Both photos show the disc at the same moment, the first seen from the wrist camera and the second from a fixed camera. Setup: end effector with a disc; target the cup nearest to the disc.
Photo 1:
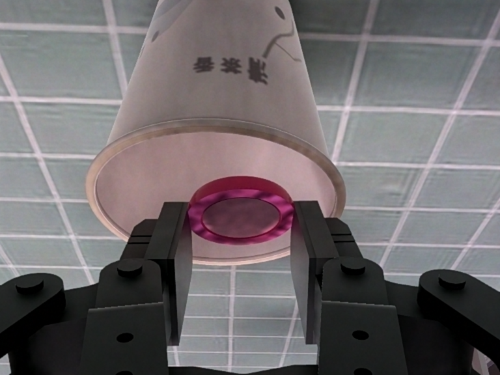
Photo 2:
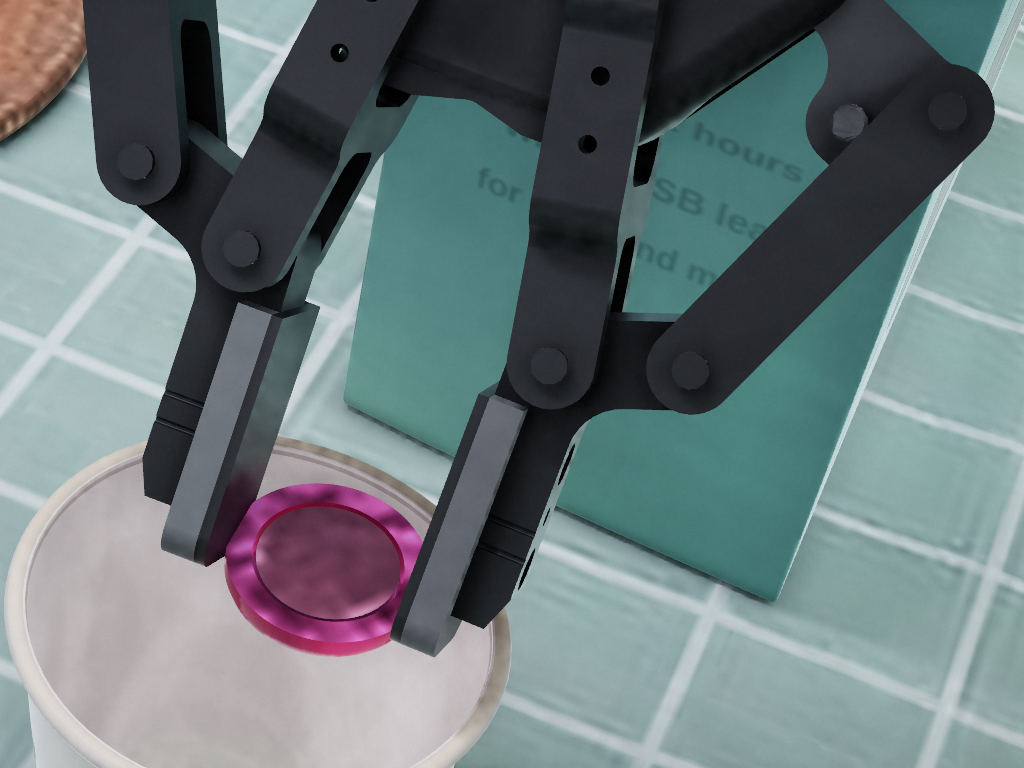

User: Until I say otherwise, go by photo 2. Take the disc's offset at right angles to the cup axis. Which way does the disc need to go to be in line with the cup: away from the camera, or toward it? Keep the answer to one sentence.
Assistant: It needs to go toward the camera.
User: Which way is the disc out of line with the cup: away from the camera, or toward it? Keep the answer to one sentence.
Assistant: It is out of line away from the camera.
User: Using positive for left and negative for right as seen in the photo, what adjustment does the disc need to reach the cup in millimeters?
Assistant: +8.1 mm
